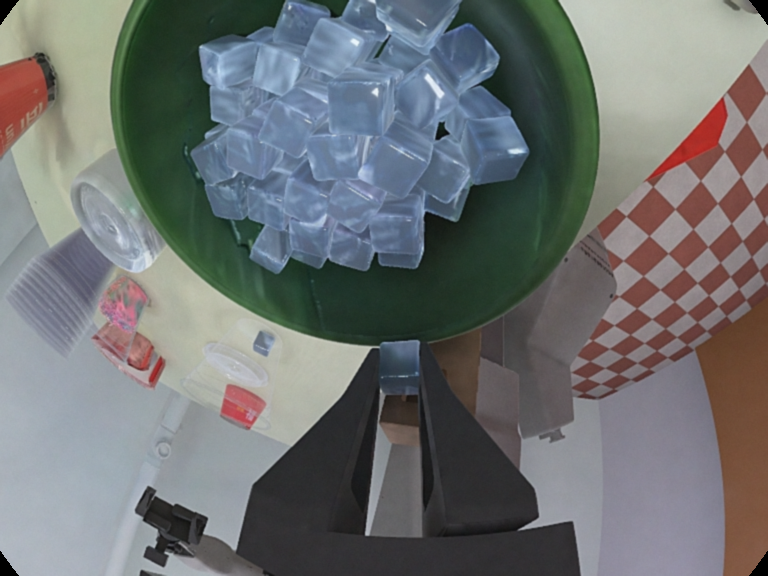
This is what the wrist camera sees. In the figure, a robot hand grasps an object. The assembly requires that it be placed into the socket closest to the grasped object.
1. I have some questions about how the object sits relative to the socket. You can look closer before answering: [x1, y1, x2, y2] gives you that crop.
[360, 310, 480, 430]
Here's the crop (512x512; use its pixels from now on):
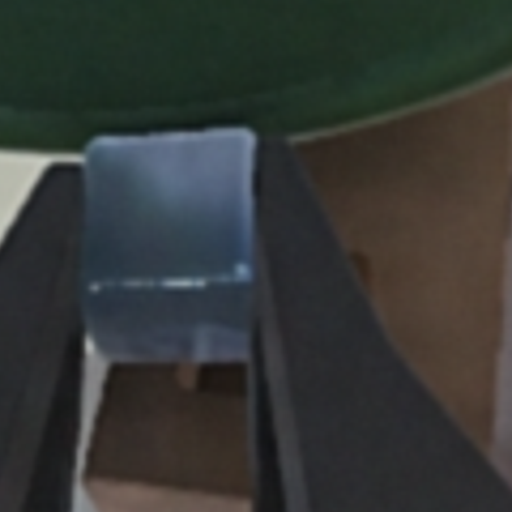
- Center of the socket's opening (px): (278, 320)
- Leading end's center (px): (191, 289)
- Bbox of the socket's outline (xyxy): [173, 237, 377, 408]
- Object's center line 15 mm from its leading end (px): (168, 220)
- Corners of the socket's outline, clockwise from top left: (206, 237), (377, 252), (355, 408), (173, 388)
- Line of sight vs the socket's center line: 27°
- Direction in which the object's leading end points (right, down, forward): [0.20, 0.67, 0.72]
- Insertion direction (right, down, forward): [0.17, 0.69, 0.71]
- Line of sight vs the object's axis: 27°
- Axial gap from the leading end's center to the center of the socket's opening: 0.91 cm
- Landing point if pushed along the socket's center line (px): (200, 327)

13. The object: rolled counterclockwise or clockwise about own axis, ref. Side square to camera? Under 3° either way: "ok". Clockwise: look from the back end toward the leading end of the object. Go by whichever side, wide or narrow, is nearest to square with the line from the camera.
Clockwise

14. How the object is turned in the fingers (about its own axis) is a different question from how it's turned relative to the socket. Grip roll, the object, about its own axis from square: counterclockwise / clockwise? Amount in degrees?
Clockwise, 1°

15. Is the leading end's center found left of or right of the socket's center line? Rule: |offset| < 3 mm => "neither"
Left

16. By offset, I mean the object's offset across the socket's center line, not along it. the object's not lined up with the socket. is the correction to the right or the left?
to the right

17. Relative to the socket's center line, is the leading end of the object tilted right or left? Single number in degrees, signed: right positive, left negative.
+2

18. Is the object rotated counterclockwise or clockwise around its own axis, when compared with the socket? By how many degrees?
Counterclockwise, 9°

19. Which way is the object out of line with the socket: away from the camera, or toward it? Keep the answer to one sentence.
It is out of line away from the camera.

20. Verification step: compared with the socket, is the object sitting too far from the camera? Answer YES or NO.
YES
